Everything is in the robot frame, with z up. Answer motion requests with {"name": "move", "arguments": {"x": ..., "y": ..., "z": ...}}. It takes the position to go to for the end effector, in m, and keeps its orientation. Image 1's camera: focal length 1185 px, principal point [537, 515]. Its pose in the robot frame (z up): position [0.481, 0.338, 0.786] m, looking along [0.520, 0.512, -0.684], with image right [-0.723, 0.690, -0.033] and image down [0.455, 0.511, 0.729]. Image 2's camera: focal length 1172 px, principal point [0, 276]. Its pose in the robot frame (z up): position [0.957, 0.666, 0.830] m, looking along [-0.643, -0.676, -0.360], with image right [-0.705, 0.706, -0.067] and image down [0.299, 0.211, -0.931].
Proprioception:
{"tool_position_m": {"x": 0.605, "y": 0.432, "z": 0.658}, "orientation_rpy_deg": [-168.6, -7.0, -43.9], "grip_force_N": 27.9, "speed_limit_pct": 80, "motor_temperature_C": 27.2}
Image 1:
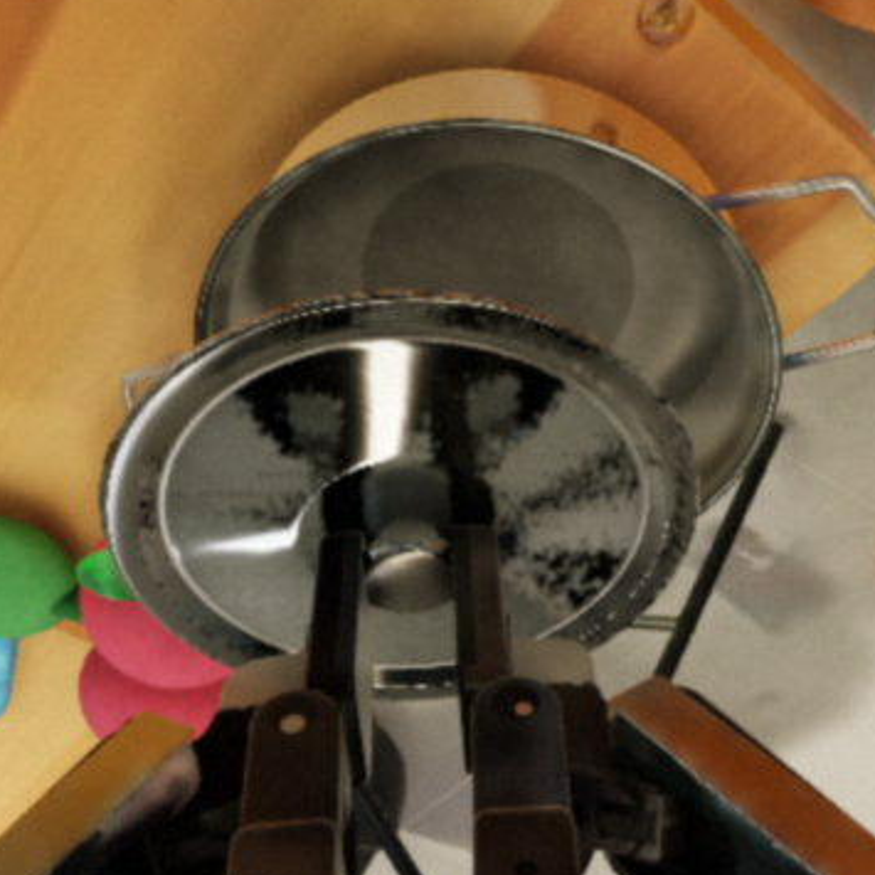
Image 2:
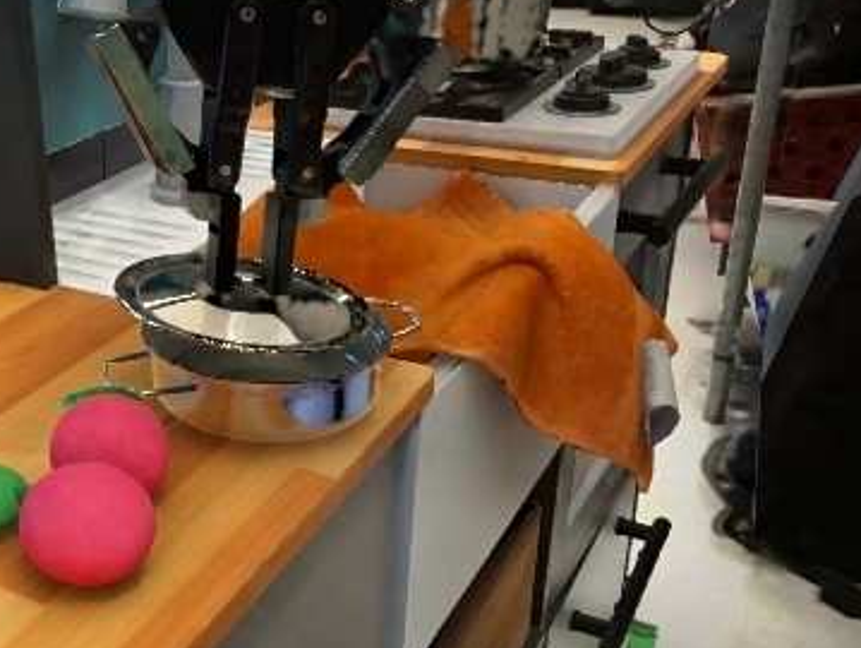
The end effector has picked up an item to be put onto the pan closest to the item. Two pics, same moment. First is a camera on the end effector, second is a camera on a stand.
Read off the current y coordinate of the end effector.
0.432 m
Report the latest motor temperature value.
27.2 C
